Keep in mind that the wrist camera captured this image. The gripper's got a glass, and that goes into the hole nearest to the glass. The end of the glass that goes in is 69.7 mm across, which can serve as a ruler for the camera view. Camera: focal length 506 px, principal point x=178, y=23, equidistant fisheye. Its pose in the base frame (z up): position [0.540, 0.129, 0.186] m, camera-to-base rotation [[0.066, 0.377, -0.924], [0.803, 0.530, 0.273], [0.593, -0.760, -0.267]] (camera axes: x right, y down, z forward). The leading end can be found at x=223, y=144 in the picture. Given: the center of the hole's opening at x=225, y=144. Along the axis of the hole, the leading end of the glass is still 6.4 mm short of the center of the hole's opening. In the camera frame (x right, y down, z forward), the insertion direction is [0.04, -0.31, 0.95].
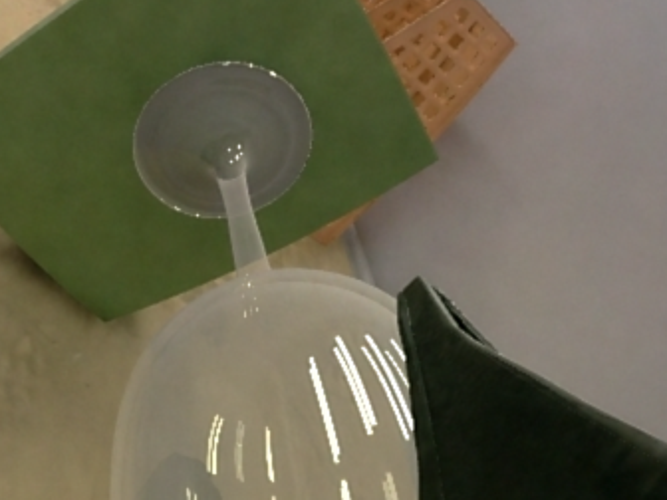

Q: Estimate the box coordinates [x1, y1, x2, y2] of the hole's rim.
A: [137, 62, 313, 212]

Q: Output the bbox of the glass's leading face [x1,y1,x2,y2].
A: [133, 61, 310, 215]

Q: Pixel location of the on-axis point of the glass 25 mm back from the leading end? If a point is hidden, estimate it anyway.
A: x=232, y=180

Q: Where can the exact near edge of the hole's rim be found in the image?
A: x=218, y=62

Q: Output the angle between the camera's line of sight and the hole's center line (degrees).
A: 32

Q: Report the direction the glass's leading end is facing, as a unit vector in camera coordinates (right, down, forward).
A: [-0.04, -0.29, 0.96]

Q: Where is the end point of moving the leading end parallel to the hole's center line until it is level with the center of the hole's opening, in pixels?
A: x=222, y=136

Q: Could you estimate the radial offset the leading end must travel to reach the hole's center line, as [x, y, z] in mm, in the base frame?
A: [0.4, 3.3, -2.3]

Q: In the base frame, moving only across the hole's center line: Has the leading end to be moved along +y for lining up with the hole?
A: yes

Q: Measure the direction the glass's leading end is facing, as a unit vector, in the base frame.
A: [-0.99, 0.08, -0.06]

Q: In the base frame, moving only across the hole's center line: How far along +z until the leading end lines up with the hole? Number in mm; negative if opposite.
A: -2.3

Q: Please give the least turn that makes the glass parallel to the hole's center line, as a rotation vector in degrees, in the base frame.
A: [0, 4, -3]

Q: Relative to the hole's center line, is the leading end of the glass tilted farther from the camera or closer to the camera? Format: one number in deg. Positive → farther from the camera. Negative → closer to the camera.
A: 1

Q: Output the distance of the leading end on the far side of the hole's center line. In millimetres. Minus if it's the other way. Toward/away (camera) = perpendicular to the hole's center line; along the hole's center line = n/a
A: -4.0

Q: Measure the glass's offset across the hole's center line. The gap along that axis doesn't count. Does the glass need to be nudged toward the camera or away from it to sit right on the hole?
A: Away from it

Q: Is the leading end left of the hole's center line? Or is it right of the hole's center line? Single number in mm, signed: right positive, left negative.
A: -0.8

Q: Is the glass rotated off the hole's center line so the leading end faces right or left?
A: left
